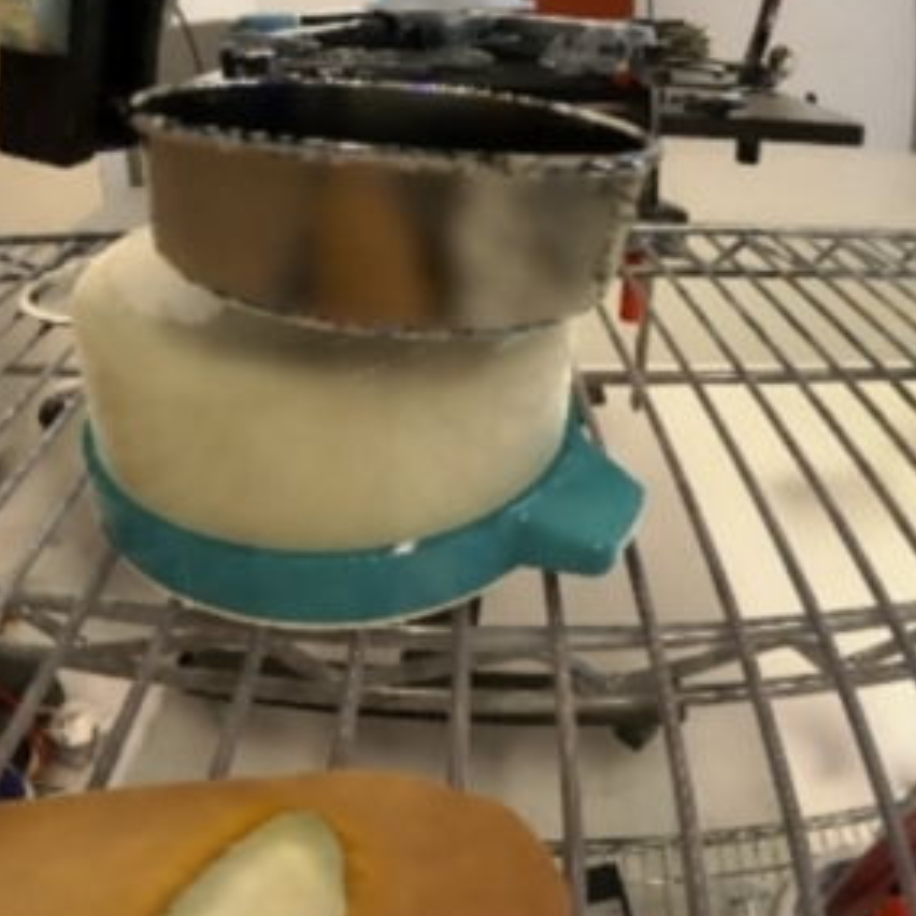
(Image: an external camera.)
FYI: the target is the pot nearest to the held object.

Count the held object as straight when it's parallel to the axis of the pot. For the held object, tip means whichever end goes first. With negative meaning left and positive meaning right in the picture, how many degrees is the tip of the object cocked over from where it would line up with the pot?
-7°
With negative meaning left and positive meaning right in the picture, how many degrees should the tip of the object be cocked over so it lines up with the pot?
7°
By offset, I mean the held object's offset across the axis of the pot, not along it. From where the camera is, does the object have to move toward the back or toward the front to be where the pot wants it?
back
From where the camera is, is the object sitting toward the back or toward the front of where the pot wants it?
front
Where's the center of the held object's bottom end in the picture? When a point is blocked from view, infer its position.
(383, 250)
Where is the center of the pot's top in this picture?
(320, 242)
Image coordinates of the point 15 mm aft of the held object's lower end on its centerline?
(389, 173)
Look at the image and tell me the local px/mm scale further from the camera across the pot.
1.4
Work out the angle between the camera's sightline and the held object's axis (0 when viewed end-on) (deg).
73
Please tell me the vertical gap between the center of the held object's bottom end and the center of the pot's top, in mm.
7.4
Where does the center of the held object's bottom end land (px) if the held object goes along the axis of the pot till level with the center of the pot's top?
(384, 286)
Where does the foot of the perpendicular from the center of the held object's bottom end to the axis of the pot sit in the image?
(318, 211)
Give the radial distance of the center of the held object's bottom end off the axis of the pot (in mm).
32.3
